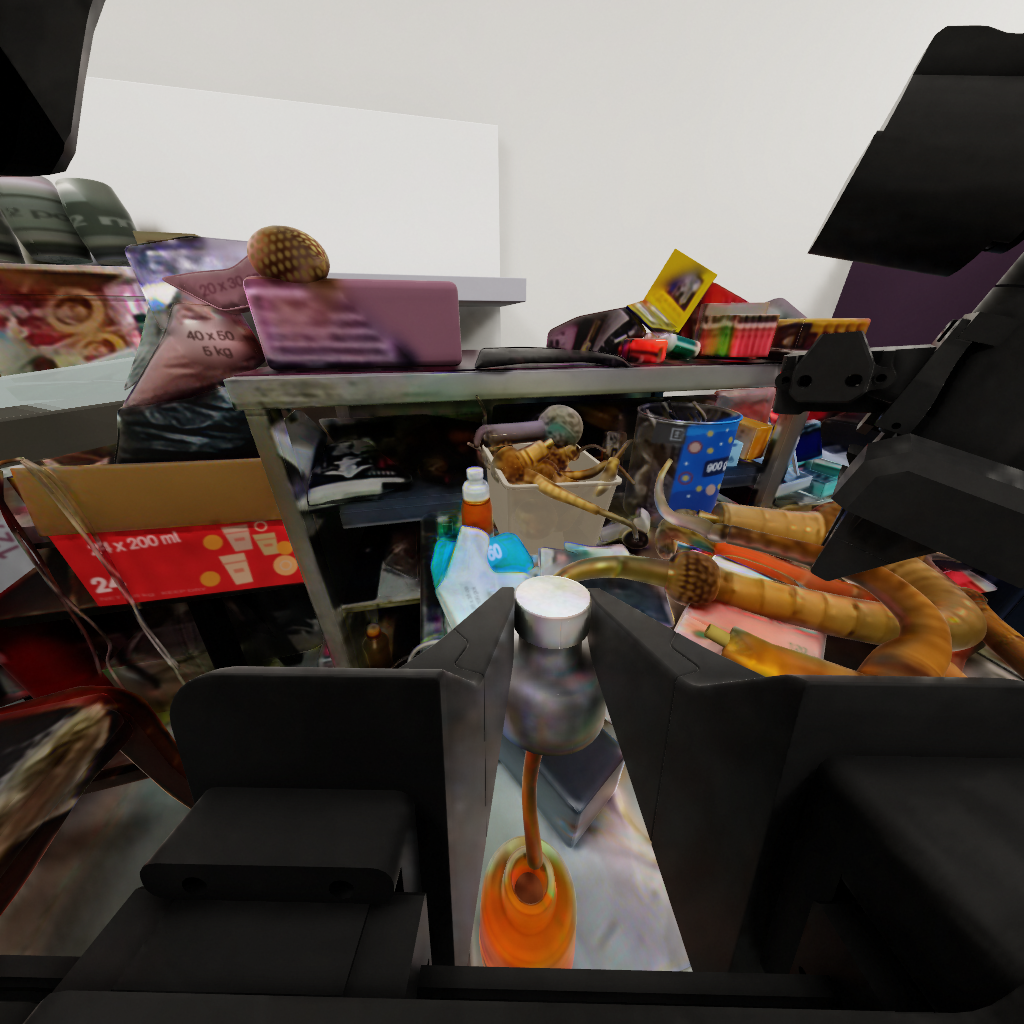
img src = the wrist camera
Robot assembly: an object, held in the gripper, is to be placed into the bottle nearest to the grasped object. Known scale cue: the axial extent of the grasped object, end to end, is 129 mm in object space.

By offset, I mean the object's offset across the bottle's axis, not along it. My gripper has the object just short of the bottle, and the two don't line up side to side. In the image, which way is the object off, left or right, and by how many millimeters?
Right, 2 mm
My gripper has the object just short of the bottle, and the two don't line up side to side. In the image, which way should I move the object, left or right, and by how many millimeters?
Left, 2 mm
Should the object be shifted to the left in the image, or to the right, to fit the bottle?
It should be shifted to the left.
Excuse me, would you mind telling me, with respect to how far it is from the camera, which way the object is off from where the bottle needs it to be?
Too far from the camera
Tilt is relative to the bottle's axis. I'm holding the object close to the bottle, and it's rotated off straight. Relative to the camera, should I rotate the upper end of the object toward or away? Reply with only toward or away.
toward
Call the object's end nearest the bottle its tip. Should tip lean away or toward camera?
away
